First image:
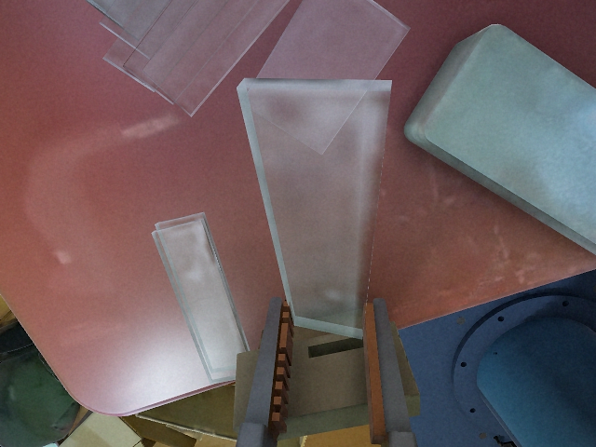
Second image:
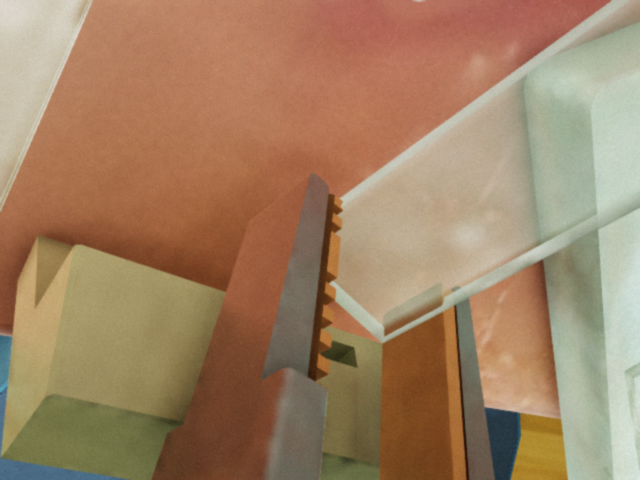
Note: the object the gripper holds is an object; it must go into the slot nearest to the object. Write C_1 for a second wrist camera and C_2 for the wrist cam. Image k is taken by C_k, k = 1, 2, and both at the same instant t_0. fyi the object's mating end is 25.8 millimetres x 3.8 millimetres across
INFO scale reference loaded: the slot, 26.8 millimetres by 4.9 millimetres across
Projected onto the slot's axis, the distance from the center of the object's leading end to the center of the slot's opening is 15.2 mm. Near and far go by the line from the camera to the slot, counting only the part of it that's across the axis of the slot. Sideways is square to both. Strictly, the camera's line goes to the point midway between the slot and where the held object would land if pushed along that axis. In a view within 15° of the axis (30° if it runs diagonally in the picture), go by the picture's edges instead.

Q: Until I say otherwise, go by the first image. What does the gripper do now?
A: Swing the object's back end 7 degrees left and 7 degrees away from the camera, pivoting on its leading end. Turn it 21 degrees counterclockwise, as seen from its back end. Shift the object 2.7 mm right. Then slide it straight in.

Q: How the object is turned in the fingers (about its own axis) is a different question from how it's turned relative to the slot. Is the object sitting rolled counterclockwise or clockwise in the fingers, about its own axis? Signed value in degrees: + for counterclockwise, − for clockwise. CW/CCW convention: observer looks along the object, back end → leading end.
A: -11
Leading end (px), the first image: [327, 327]
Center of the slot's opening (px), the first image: [341, 345]
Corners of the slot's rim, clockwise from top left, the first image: [307, 346], [373, 333], [376, 344], [308, 358]
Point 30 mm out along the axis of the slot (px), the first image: [327, 302]
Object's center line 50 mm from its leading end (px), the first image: [320, 239]
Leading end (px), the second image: [335, 291]
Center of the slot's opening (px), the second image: [300, 340]
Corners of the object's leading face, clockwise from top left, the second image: [285, 237], [385, 328], [382, 343], [279, 251]
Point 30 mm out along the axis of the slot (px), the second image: [400, 246]
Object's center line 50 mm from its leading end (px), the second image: [593, 129]
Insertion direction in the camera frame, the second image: [-0.57, 0.60, 0.56]
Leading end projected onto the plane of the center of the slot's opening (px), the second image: [288, 336]
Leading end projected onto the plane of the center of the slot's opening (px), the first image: [334, 347]

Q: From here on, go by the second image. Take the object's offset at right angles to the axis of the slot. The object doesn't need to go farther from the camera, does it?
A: Yes, it does.

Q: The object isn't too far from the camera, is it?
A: No, it isn't.

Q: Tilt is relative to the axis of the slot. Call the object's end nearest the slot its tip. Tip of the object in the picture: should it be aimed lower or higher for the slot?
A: lower
